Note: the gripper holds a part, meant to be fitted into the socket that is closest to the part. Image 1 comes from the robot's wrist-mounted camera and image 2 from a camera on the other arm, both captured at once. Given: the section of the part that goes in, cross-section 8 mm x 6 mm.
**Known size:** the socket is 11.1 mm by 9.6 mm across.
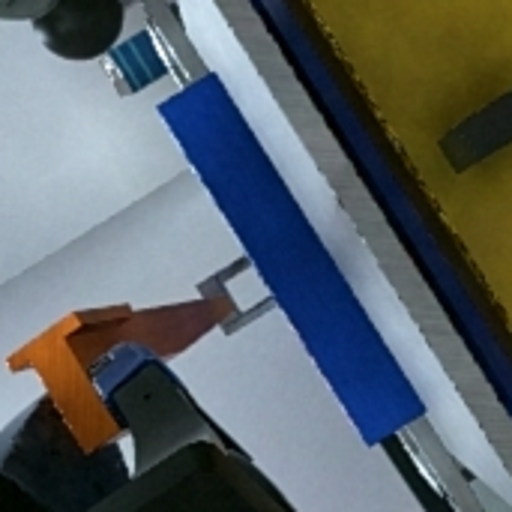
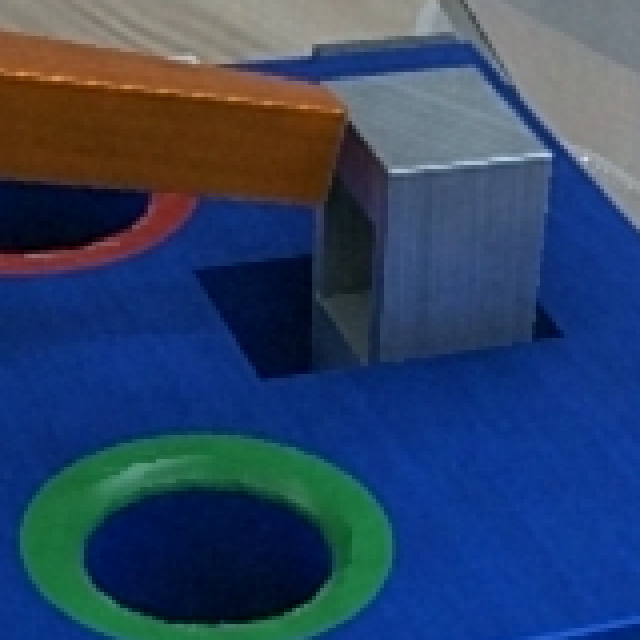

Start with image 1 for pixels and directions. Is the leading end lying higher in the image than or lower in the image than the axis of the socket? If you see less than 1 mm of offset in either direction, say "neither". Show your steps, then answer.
Leading end at (219, 310), socket at (249, 287)
Gap along the axis ≈ 1.8 mm
Pushed straight in, it lands at (219, 310)
Its miss has a component of 23.4 px down in the image
Scale that way ≈ 3.79 px/mm
Offset = 23.4 / 3.79 = 6.2 mm
=> Lower

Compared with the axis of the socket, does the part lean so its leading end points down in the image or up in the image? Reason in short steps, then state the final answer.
Leading end at (219, 310)
50 mm back along its center line: (153, 324)
If it were straight, that would be at (211, 314)
The difference has a component of 10.5 px down in the image
At about 4.58 px/mm, that's 10.5 / 4.58 = 2.3 mm
Its tail end leans asin(2.3 / 50) = 3° that way, so its leading end points up in the image
=> Up

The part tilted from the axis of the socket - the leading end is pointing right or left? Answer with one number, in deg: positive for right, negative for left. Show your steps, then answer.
Leading end at (219, 310)
50 mm back along its center line: (153, 324)
If it were straight, that would be at (211, 314)
The difference has a component of 58.5 px left
At about 4.58 px/mm, that's 58.5 / 4.58 = 12.8 mm
Its tail end leans asin(12.8 / 50) = 15° that way, so its leading end points right
=> +15

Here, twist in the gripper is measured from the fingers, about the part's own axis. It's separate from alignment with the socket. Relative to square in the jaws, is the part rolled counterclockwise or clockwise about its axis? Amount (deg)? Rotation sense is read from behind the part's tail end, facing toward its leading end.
Clockwise, 1 degree

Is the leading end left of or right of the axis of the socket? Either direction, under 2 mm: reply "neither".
Left

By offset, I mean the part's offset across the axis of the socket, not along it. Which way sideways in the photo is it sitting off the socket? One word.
left
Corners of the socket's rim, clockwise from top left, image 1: (221, 282), (257, 259), (277, 291), (241, 314)
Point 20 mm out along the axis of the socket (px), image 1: (248, 286)
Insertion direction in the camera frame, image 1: [-0.02, 0.03, 1.00]
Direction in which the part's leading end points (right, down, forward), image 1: [0.24, -0.02, 0.97]
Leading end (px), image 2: (328, 146)
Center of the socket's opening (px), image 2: (349, 264)
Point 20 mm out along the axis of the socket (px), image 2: (114, 294)
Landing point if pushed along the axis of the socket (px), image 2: (349, 144)
